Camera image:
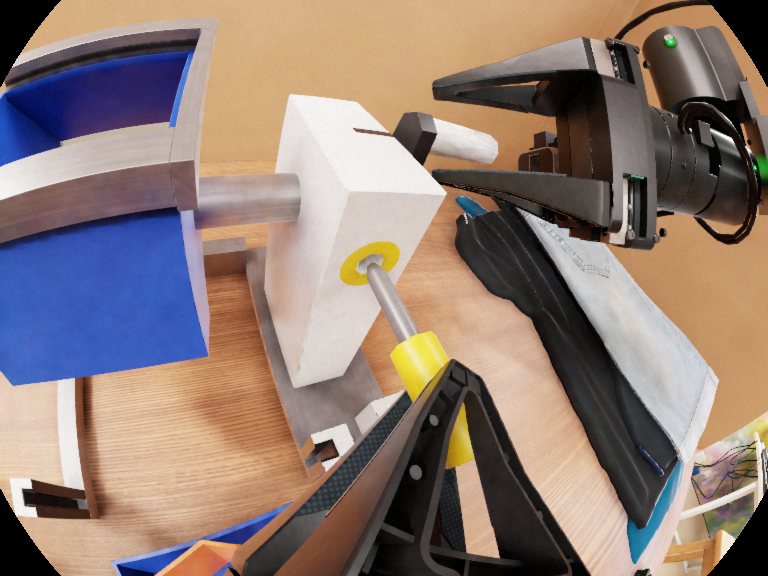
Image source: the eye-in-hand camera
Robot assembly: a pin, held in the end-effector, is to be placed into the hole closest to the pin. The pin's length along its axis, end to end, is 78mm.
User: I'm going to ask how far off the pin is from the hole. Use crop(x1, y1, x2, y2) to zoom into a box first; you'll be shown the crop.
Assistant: crop(330, 220, 430, 320)
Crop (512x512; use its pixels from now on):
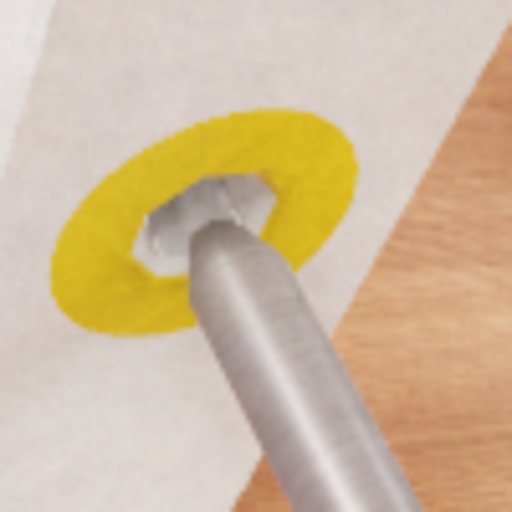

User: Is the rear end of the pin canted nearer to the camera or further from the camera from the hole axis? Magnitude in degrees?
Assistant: 2° nearer

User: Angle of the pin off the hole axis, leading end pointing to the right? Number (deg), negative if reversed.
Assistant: 1
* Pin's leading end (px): [212, 234]
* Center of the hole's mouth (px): [206, 229]
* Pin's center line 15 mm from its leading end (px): [292, 387]
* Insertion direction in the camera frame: [-0.43, -0.77, 0.47]
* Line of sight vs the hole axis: 57°
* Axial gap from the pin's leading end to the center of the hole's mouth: 1 mm
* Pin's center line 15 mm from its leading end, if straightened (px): [298, 388]
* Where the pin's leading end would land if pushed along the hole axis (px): [207, 224]
